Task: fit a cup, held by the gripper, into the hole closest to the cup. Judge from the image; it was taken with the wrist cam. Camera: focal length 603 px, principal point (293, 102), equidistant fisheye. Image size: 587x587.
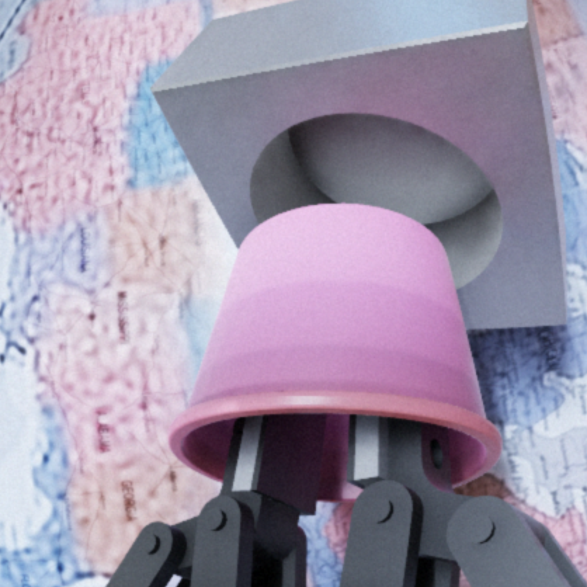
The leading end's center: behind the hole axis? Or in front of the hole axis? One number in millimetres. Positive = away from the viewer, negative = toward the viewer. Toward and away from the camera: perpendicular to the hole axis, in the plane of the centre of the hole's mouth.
15
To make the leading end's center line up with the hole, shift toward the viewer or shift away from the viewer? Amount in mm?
15 mm toward
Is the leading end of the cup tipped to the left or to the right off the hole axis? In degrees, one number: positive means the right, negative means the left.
-14
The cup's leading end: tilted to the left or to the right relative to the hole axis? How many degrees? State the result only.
14 degrees left
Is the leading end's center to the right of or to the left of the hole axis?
Left
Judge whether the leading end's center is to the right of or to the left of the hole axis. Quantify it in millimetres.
3 mm left
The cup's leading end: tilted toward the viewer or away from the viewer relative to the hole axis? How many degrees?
2 degrees toward
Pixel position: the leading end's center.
(342, 272)
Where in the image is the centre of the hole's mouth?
(372, 220)
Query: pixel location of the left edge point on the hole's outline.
(250, 181)
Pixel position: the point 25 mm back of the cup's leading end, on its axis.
(338, 355)
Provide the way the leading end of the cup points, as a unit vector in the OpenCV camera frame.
[0.08, -0.63, 0.78]
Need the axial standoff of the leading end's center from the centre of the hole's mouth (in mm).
7
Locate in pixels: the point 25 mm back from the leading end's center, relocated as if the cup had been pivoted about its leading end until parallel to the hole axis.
(315, 349)
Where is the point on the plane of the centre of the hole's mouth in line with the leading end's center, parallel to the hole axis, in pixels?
(348, 252)
